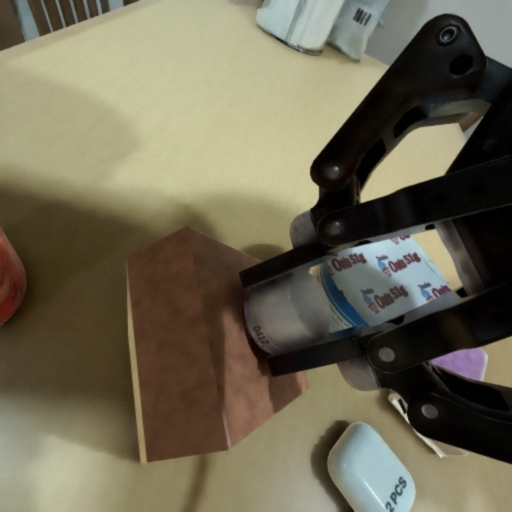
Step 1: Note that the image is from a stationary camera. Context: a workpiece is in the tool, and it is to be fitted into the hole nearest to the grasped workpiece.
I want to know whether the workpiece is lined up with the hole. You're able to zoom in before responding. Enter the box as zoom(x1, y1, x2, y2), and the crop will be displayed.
zoom(190, 240, 370, 420)
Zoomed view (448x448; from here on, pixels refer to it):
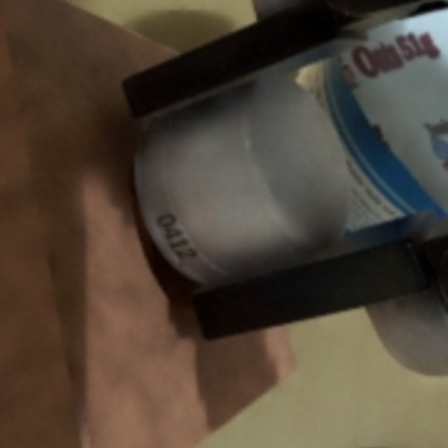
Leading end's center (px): (197, 192)
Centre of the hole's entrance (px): (176, 222)
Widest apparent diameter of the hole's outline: 187 px
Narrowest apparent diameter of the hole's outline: 73 px
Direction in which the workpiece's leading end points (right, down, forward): [-0.72, 0.37, 0.58]
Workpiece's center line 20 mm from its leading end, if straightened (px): (300, 159)
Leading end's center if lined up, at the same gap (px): (203, 213)
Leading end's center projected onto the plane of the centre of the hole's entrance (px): (170, 200)
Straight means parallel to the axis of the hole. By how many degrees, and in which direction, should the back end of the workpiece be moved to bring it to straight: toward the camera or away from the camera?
17°, away from the camera
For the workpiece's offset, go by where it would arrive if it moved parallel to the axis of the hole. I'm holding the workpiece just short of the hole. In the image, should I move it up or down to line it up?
down
